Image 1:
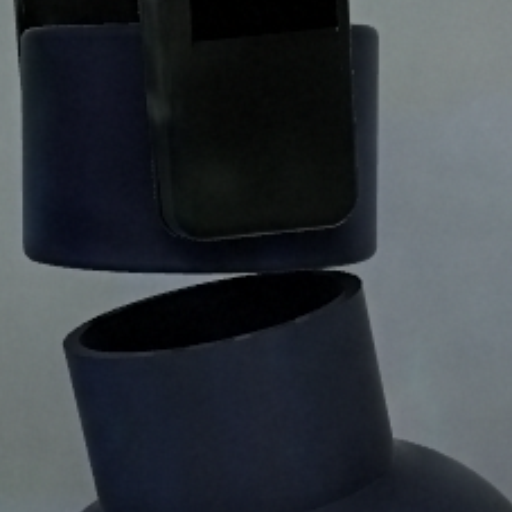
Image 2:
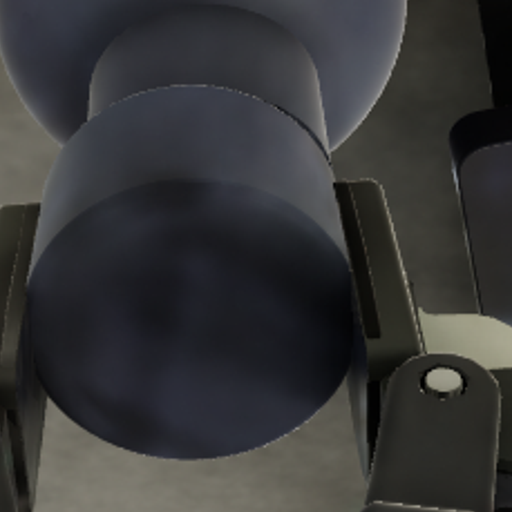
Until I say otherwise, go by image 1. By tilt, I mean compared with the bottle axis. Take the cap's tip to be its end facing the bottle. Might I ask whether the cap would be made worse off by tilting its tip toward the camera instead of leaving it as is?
Yes
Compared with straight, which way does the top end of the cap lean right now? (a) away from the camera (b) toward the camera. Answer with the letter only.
a
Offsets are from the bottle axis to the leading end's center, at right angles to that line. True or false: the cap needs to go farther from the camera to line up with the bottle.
False
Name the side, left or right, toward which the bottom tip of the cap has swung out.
left
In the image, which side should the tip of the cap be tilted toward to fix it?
Right
